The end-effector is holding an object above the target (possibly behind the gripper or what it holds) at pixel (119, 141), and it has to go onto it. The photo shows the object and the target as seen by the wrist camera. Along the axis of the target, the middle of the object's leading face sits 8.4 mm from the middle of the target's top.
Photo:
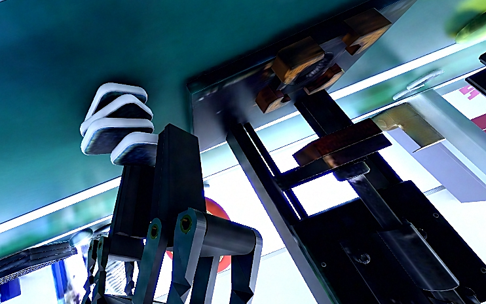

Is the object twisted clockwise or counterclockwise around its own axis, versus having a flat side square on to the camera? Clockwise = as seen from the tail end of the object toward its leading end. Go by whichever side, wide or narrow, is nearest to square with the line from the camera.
clockwise
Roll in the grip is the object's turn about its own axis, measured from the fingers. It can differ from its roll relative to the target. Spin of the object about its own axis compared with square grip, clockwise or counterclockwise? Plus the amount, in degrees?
0°
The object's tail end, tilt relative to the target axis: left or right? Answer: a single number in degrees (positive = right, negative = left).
-10
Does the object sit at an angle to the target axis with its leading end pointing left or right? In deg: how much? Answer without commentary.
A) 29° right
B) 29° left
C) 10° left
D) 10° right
D
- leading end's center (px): (147,143)
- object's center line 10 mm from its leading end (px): (150,156)
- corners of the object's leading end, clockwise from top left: (131,128), (183,136), (159,154), (112,150)
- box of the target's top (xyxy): [83, 126, 153, 155]
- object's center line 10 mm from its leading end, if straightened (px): (152,155)
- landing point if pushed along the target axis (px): (143,133)
